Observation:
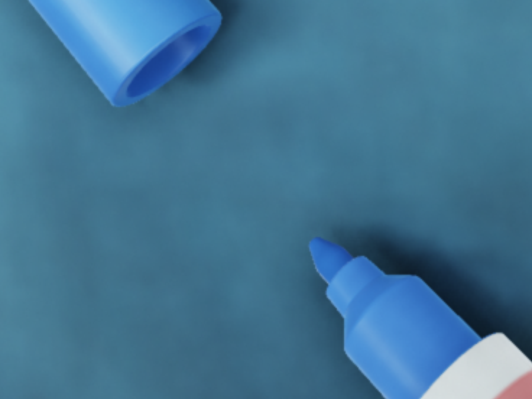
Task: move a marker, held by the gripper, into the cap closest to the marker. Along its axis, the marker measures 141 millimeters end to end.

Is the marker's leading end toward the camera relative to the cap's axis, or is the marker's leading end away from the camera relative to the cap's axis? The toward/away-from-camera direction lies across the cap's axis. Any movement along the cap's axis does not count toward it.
away
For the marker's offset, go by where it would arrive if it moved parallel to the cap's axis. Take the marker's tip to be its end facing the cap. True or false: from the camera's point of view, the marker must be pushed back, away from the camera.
False
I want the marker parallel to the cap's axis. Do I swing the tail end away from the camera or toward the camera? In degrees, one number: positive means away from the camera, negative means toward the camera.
18
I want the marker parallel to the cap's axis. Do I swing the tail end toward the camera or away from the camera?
away
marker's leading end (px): (312, 240)
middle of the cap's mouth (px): (168, 61)
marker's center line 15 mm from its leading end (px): (391, 323)
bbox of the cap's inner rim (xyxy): [127, 26, 208, 96]
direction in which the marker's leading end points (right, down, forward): [-0.64, -0.56, 0.53]
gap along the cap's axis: 3.01 cm
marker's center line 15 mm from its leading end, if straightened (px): (389, 332)
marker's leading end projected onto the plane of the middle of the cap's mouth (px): (170, 70)
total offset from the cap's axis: 0.45 cm
